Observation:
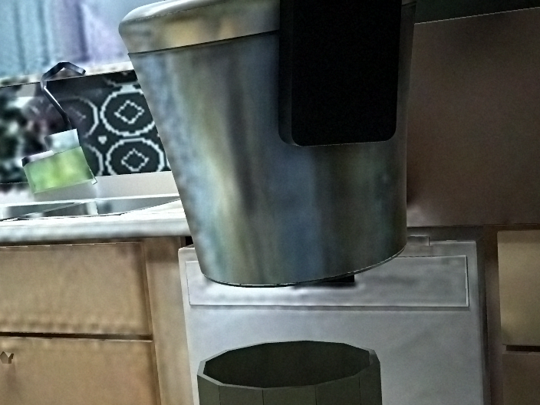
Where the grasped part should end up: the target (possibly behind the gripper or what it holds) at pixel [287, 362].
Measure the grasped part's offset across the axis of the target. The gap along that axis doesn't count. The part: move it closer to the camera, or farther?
Closer

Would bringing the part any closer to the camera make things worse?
No

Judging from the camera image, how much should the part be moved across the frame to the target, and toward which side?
5 mm toward the left

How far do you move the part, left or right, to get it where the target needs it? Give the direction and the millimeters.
5 mm left

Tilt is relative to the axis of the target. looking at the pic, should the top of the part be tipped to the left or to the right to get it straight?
right

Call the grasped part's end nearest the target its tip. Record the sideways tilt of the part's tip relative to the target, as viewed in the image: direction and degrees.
Right, 4°

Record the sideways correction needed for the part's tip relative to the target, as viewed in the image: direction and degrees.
Left, 4°

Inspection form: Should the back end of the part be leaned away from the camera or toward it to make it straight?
The back end should be leaned 6° away from the camera.

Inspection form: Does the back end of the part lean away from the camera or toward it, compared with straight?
The back end leans 6° toward the camera.

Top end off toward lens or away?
toward
